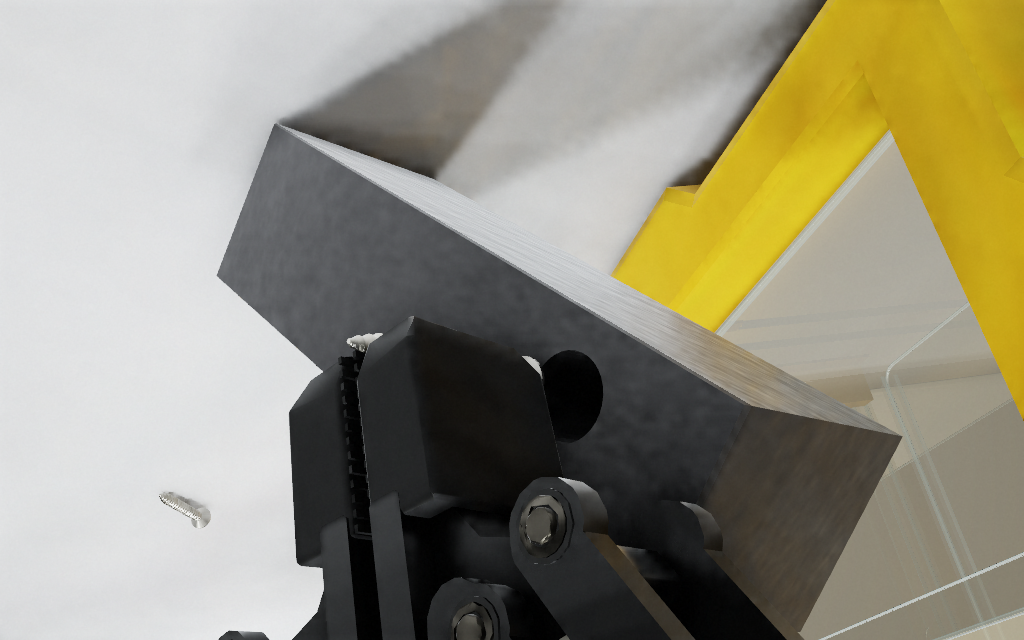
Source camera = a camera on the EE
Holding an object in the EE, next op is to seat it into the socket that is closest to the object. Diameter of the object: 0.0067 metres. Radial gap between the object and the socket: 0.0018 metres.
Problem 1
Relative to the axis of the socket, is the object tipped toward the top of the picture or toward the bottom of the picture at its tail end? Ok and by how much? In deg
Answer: up, 2.9°
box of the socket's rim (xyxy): [531, 350, 602, 443]
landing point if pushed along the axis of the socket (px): (524, 385)
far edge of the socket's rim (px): (532, 390)
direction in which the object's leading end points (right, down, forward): [0.67, 0.21, 0.71]
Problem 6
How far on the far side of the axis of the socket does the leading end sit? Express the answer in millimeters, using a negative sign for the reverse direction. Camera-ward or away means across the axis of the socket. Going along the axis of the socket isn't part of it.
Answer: 6.4
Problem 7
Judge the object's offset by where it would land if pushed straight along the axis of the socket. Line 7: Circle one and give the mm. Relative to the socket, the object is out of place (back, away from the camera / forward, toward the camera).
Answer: Back, away from the camera, 6.4 mm
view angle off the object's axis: 43.3°
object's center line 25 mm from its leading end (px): (351, 341)
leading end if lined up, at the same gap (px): (564, 396)
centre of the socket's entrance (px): (566, 396)
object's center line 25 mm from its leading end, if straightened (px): (347, 354)
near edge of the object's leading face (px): (544, 389)
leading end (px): (523, 385)
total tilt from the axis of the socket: 2.9°
